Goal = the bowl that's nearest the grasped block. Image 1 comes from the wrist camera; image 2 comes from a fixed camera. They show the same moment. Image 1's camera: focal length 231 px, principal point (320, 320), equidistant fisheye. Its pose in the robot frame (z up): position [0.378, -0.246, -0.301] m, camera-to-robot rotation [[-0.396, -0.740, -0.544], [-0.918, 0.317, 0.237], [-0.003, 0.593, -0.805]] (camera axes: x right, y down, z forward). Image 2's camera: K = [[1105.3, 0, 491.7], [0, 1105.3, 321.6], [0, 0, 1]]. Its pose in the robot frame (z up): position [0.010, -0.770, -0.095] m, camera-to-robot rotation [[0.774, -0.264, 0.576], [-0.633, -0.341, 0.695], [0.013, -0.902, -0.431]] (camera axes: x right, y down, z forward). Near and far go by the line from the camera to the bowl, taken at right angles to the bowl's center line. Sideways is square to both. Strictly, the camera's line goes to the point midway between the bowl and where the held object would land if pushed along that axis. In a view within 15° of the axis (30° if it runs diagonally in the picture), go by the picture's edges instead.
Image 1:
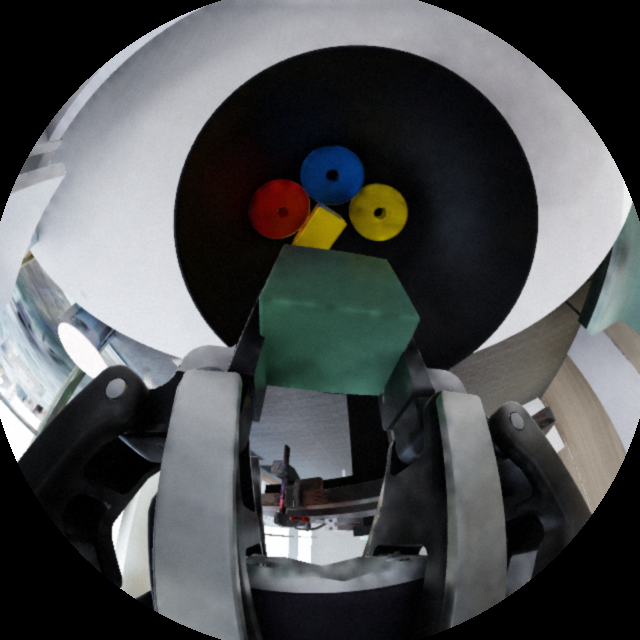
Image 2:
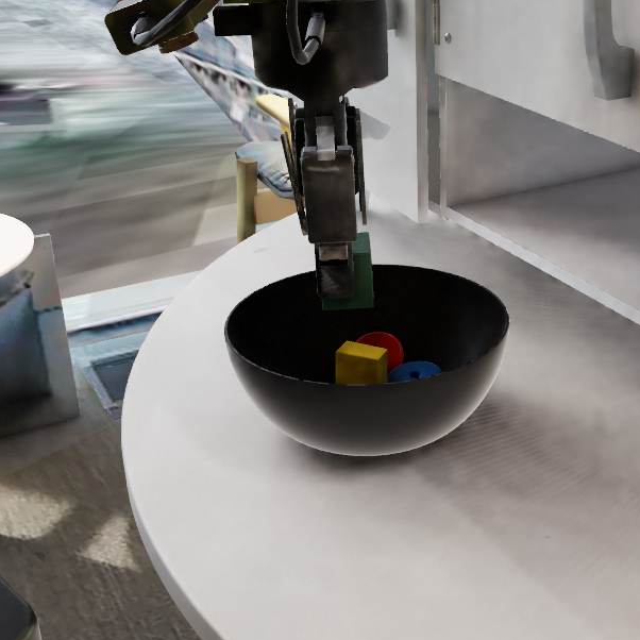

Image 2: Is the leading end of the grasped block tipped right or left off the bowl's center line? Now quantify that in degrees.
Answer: Right, 1°

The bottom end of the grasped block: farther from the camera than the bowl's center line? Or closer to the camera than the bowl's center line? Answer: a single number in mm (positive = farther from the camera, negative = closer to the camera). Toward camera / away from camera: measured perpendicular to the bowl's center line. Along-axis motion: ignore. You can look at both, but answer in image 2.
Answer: 19

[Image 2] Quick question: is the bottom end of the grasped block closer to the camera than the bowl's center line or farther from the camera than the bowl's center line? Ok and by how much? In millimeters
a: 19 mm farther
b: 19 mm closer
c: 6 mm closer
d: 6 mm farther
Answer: a
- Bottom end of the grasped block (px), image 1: (329, 288)
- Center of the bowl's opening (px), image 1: (382, 261)
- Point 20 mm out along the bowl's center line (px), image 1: (396, 285)
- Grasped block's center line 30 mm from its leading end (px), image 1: (331, 342)
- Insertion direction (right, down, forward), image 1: [0.00, -0.59, 0.81]
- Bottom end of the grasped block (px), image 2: (347, 297)
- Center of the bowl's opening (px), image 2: (368, 317)
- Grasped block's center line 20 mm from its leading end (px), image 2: (345, 267)
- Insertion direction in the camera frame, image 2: [-0.01, 0.90, 0.43]
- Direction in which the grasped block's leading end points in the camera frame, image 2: [0.00, 0.91, 0.42]
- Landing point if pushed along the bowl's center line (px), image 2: (348, 305)
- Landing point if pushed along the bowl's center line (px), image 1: (329, 281)
